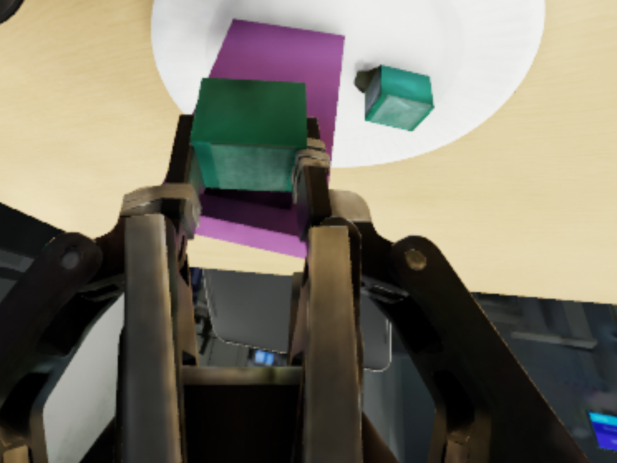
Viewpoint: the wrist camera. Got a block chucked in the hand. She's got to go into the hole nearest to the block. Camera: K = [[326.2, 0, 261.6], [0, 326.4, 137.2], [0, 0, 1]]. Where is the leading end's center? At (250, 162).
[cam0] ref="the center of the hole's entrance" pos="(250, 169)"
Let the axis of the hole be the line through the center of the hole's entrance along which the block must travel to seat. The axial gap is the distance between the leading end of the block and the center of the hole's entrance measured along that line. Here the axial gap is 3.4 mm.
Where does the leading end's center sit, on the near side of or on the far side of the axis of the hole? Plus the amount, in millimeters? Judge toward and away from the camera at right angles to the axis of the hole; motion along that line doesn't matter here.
Far side, 1.7 mm
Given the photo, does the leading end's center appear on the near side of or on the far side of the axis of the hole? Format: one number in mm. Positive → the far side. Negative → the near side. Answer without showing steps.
1.7
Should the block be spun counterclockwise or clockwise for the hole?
Clockwise
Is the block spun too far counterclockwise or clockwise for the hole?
Counterclockwise
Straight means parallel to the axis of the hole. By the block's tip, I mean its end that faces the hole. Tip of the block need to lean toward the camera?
Yes
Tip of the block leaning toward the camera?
No
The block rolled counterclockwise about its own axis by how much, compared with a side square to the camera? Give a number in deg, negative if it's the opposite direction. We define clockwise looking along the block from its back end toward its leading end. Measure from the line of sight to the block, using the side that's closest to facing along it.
-3
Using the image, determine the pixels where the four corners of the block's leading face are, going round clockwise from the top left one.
(211, 132), (293, 136), (294, 194), (203, 189)
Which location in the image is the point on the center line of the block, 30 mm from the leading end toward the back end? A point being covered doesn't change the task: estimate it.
(250, 125)
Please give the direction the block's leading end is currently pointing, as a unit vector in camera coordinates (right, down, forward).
[-0.03, 0.51, 0.86]
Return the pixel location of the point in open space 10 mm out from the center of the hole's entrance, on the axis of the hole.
(250, 157)
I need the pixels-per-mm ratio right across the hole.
2.3
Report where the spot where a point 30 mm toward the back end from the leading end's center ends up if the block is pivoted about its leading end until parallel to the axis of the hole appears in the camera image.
(249, 120)
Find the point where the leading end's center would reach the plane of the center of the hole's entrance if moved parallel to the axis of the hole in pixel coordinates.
(250, 165)
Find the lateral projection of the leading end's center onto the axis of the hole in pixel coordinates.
(250, 165)
